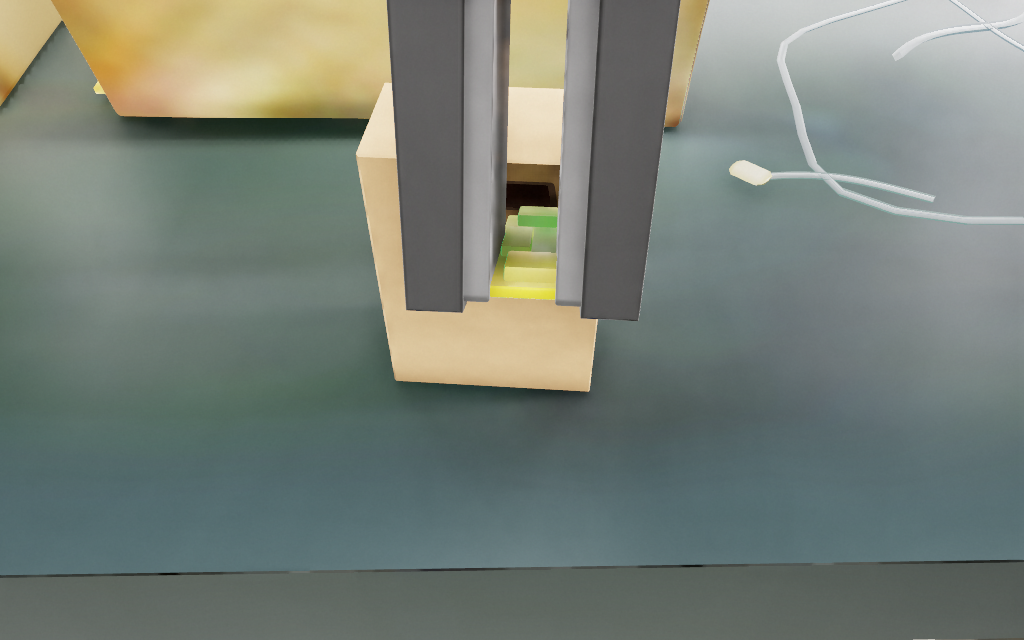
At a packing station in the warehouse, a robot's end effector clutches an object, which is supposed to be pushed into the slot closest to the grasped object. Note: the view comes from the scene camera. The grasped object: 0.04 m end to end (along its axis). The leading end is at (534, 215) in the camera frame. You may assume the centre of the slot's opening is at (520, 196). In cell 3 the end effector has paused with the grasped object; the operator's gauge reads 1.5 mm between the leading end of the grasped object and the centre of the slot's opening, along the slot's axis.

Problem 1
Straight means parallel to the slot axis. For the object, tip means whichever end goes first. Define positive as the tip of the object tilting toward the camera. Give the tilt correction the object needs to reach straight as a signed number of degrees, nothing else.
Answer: 25

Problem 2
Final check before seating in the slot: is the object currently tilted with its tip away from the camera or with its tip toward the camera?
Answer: It is tilted with its tip 25° away from the camera.

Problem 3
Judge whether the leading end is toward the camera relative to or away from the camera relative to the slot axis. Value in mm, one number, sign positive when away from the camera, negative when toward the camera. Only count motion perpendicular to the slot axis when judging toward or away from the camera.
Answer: 2.5

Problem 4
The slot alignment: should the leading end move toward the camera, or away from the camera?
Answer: Toward

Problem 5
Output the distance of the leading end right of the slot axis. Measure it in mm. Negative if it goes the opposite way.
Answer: 2.7

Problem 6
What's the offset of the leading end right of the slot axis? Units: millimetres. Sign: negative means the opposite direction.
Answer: 2.7

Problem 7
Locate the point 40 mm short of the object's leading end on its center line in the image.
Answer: (522, 285)

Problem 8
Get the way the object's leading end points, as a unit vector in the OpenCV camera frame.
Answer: [0.06, -0.34, 0.94]

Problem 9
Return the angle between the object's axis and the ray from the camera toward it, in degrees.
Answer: 12 deg

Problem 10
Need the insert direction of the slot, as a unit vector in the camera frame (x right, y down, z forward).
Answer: [0.07, -0.71, 0.70]

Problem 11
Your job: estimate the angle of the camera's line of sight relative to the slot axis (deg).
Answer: 36 deg

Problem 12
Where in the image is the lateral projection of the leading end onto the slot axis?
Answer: (519, 201)

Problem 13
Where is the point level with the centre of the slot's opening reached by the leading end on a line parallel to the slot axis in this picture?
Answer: (534, 209)

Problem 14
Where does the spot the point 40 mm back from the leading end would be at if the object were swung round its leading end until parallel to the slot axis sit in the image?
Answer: (518, 403)

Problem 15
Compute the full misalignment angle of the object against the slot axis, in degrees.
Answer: 25 deg
